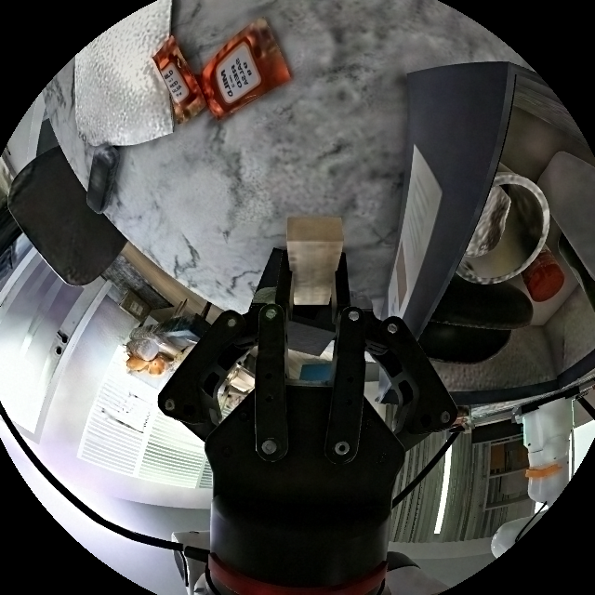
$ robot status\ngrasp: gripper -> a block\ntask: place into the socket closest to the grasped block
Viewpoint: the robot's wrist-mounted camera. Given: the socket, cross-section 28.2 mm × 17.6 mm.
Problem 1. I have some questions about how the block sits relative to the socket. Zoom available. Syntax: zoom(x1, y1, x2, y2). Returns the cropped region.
zoom(240, 170, 440, 370)
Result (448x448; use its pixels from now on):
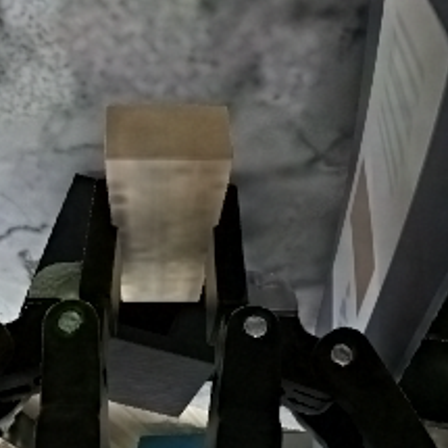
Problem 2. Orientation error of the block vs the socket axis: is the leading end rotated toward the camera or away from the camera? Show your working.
Leading end at (160, 281)
50 mm back along its center line: (164, 198)
If it were straight, that would be at (204, 168)
The difference has a component of 34.5 px toward the camera
At about 2.58 px/mm, that's 34.5 / 2.58 = 13.4 mm
Its rear end leans asin(13.4 / 50) = 16° that way, so its leading end points away from the camera
Answer: Away
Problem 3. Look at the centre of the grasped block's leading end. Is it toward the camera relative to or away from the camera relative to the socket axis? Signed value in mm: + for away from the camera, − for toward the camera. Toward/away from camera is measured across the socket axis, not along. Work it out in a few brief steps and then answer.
Leading end at (160, 281), socket at (144, 310)
Gap along the axis ≈ 27.7 mm
Pushed straight in, it lands at (143, 324)
Its miss has a component of 13.6 px toward the camera
Scale that way ≈ 2.2 px/mm
Offset = 13.6 / 2.2 = 6.2 mm
Answer: -6.2
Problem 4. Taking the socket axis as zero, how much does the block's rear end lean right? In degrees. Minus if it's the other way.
-7
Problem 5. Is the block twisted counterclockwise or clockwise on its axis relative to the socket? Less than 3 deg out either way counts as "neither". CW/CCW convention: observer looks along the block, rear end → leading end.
Counterclockwise
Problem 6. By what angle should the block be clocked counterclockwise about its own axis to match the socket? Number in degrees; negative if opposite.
-11
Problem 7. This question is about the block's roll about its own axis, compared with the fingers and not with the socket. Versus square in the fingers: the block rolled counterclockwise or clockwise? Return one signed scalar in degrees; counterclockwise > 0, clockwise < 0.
2
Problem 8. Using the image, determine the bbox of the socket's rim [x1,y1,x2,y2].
[103, 282, 182, 338]
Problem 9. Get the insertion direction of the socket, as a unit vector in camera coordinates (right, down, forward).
[-0.18, 0.57, 0.80]
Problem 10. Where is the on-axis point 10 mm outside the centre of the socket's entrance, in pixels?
(150, 295)
